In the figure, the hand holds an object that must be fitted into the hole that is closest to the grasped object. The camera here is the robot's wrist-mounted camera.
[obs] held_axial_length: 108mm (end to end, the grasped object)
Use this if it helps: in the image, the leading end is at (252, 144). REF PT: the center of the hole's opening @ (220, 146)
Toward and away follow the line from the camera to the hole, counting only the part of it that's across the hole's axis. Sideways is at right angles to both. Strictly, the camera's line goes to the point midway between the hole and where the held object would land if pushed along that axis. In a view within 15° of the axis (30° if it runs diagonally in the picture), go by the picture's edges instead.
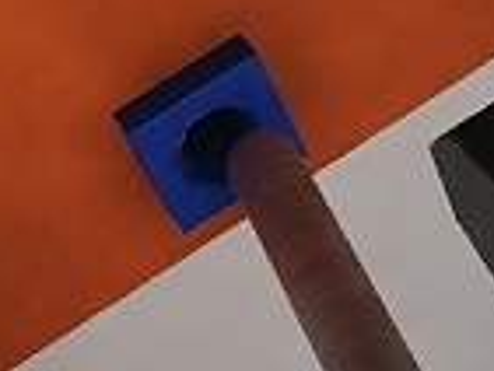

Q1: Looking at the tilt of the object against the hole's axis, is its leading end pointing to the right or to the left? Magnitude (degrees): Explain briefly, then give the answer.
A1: Leading end at (252, 144)
30 mm back along its center line: (347, 325)
If it were straight, that would be at (387, 310)
The difference has a component of 39.8 px to the left
At about 10.51 px/mm, that's 39.8 / 10.51 = 3.8 mm
Its rear end leans asin(3.8 / 30) = 7° that way, so its leading end points to the right
Answer: right, 7 degrees
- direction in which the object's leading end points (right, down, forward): [-0.24, -0.47, 0.85]
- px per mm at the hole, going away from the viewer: 6.8
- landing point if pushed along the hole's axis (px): (240, 129)
